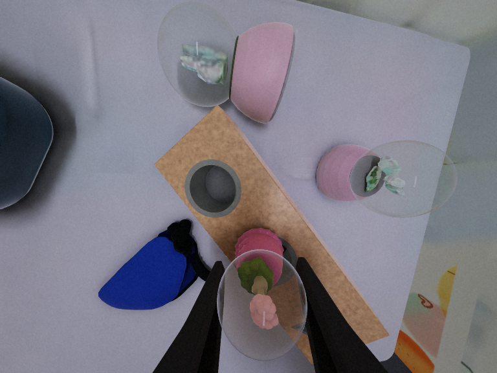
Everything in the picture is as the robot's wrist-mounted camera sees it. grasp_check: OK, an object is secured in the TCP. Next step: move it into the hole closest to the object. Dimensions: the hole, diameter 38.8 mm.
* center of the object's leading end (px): (259, 249)
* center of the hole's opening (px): (267, 261)
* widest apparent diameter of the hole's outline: 48 px
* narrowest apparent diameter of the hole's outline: 42 px
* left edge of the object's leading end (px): (235, 247)
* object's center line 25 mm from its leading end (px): (260, 271)
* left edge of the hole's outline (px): (244, 257)
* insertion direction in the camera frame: [0.15, -0.17, 0.97]
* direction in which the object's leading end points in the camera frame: [0.04, -0.17, 0.99]
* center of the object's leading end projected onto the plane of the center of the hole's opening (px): (259, 246)
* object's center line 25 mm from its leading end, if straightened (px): (255, 271)
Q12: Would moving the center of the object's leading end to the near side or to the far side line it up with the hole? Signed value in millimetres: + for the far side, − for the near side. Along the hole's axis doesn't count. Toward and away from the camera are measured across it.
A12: +11.8
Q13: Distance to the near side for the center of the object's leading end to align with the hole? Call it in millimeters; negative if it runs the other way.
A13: -11.8
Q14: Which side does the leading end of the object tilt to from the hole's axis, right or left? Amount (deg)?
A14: 6 degrees left
